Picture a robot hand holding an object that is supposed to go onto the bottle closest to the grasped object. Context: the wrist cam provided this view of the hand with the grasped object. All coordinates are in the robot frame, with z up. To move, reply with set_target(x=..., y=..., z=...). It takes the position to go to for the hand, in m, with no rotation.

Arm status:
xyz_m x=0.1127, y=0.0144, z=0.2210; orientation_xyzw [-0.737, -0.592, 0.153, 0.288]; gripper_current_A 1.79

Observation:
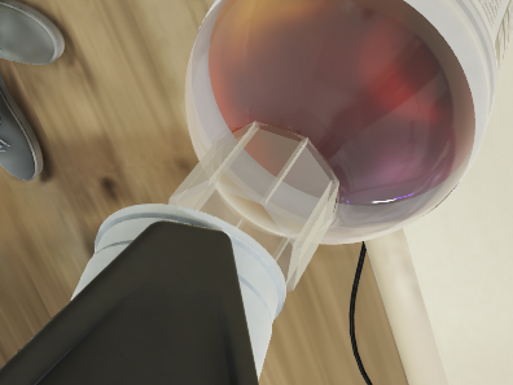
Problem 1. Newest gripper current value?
1.79 A
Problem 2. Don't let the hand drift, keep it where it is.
set_target(x=0.1127, y=0.0144, z=0.2210)
